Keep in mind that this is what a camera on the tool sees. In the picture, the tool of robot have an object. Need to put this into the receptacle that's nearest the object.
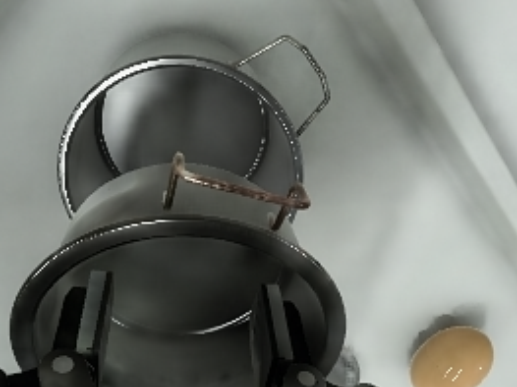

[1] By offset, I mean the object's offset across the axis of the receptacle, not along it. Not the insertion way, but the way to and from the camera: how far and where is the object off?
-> 18.2 mm too far from the camera
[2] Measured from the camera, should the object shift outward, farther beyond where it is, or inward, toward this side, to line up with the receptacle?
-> Inward
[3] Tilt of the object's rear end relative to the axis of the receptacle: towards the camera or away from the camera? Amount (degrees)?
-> 6° away
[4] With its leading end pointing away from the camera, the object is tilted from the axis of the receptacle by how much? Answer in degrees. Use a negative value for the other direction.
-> -6
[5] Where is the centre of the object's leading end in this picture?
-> (183, 261)
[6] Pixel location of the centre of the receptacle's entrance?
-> (184, 189)
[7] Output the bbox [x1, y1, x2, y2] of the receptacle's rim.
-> [67, 67, 294, 279]
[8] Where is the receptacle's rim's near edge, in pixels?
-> (184, 66)
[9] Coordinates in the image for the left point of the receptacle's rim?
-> (67, 187)
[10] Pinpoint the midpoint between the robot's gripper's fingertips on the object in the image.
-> (184, 285)
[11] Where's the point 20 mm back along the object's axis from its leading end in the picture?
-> (183, 298)
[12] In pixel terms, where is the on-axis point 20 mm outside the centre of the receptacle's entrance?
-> (184, 213)
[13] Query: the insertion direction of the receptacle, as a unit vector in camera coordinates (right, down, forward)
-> [-0.08, -0.61, 0.79]
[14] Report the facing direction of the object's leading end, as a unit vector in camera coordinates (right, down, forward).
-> [-0.08, -0.69, 0.72]
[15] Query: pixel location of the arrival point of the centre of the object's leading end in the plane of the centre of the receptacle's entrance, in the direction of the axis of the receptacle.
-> (183, 229)
